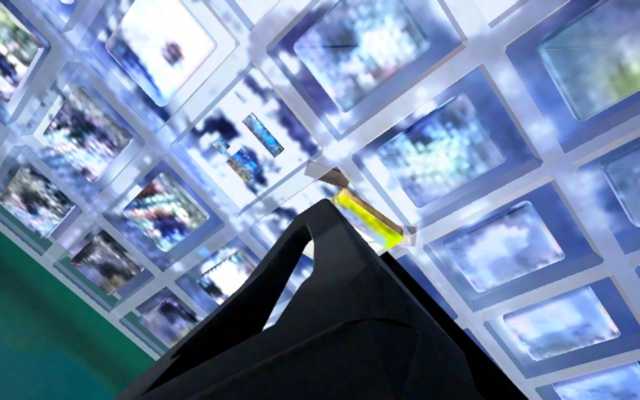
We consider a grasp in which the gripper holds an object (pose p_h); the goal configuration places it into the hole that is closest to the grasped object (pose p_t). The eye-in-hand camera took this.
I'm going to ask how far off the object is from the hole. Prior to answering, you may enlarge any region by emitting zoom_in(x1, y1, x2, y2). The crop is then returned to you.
zoom_in(200, 0, 540, 340)
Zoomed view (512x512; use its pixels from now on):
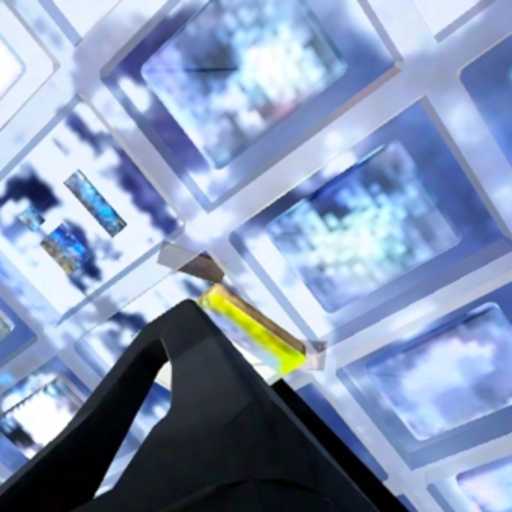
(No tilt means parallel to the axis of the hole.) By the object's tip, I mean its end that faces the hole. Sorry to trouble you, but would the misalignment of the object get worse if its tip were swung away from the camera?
No
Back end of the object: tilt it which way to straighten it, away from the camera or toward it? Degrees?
Toward the camera, 11°
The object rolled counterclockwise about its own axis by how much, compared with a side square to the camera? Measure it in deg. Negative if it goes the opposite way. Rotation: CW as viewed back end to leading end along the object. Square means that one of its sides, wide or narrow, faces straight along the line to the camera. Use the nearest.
-30
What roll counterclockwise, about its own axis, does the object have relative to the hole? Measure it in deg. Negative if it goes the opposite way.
+12
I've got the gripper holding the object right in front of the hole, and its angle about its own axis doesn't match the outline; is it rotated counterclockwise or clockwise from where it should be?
It's rotated 12° counterclockwise from where it should be.
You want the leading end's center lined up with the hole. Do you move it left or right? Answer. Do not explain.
left
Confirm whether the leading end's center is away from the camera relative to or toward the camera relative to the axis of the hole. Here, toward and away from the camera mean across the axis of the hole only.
toward
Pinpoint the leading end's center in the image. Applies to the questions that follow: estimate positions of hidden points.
[218, 349]
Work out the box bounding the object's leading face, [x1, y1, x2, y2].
[137, 278, 309, 407]
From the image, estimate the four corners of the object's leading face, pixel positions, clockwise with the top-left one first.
[137, 354], [217, 278], [309, 345], [219, 407]
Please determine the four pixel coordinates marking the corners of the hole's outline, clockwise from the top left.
[69, 345], [205, 249], [298, 364], [158, 438]
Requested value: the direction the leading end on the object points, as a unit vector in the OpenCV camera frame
[0.20, -0.62, 0.76]
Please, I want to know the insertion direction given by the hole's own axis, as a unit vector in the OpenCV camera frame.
[0.20, -0.45, 0.87]
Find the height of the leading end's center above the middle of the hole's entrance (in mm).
5.3
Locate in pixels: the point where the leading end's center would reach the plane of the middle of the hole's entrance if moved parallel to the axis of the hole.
[221, 338]
